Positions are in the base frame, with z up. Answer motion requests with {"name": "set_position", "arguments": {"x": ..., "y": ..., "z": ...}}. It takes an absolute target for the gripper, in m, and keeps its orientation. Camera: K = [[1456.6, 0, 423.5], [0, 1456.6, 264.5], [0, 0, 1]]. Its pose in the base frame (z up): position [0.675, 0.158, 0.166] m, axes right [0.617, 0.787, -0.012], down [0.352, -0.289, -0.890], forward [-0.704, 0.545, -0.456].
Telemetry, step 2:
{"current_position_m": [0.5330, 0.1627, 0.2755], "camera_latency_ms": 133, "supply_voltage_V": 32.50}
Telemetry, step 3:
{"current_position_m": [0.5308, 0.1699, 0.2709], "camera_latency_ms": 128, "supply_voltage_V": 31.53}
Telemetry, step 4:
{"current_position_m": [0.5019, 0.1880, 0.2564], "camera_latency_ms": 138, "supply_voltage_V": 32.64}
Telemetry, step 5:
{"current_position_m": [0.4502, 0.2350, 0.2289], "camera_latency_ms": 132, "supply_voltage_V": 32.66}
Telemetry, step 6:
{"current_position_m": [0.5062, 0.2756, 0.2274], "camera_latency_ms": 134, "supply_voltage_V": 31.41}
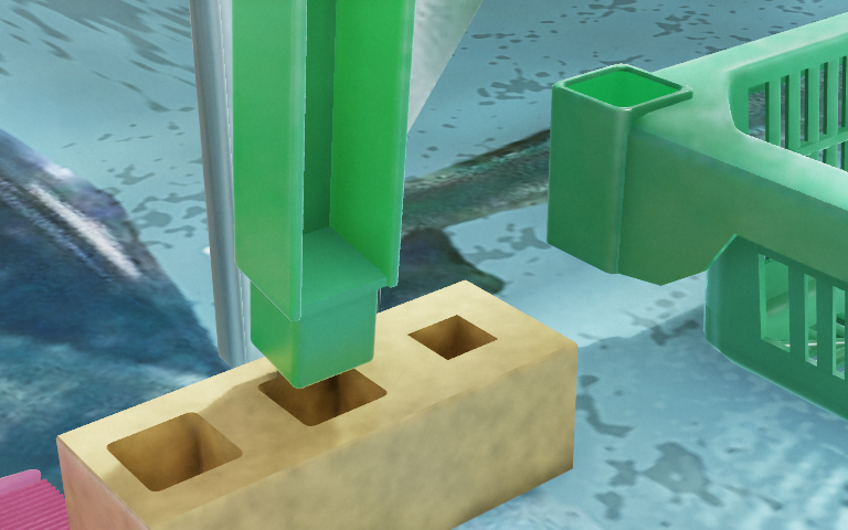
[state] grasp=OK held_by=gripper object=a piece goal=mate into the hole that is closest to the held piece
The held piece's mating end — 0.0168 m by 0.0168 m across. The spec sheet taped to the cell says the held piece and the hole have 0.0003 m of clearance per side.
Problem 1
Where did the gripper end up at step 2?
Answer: [0.5330, 0.1627, 0.2755]
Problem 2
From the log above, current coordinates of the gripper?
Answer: [0.5062, 0.2756, 0.2274]
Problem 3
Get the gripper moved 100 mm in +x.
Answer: {"name": "set_position", "arguments": {"x": 0.6062, "y": 0.2756, "z": 0.2274}}
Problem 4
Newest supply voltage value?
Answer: 31.41 V
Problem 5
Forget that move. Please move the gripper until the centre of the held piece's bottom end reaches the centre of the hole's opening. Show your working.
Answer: Now at [0.5062, 0.2756, 0.2274]
Move by [0.0041, -0.0009, -0.0054]
x: 0.5062 + 0.0041 = 0.5103
y: 0.2756 - 0.0009 = 0.2747
z: 0.2274 - 0.0054 = 0.2220
So: {"name": "set_position", "arguments": {"x": 0.5103, "y": 0.2747, "z": 0.2220}}
